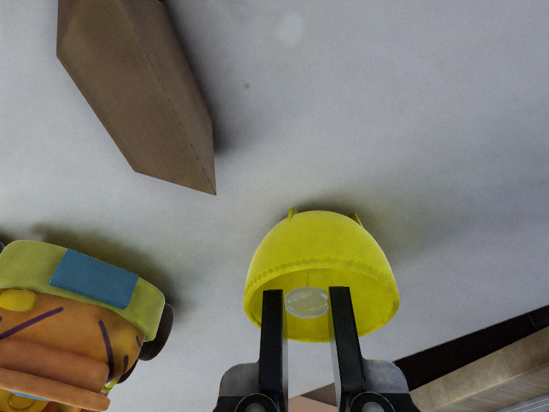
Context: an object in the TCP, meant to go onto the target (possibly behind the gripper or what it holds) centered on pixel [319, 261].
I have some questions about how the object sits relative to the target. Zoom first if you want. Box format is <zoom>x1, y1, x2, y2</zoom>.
<zoom>240, 230, 370, 360</zoom>
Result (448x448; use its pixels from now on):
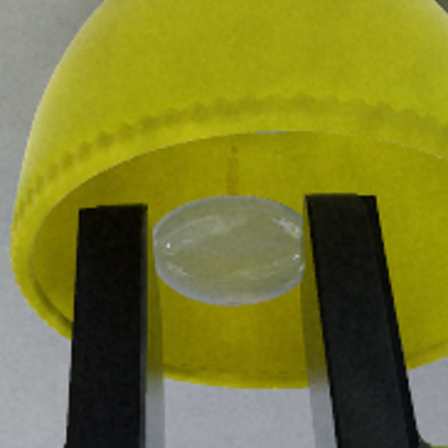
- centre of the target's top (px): (271, 109)
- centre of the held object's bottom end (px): (232, 227)
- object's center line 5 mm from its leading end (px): (234, 270)
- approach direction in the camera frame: [0.03, -0.71, 0.71]
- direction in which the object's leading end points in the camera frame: [0.02, -0.78, 0.63]
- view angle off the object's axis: 65 deg
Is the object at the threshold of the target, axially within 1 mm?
no
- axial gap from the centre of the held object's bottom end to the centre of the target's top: 18.9 mm
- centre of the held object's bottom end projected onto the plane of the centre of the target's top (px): (226, 91)
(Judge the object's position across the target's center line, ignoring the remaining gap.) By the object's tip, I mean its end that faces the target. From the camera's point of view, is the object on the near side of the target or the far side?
The near side.
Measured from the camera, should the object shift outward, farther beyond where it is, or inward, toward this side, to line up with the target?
Outward
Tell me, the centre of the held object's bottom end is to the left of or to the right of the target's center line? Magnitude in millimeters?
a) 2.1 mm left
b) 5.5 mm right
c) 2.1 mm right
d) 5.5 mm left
d
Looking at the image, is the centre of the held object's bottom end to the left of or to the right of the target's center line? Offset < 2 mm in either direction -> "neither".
left
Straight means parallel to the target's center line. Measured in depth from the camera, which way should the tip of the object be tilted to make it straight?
Away from the camera
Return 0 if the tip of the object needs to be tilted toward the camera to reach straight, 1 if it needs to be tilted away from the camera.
1
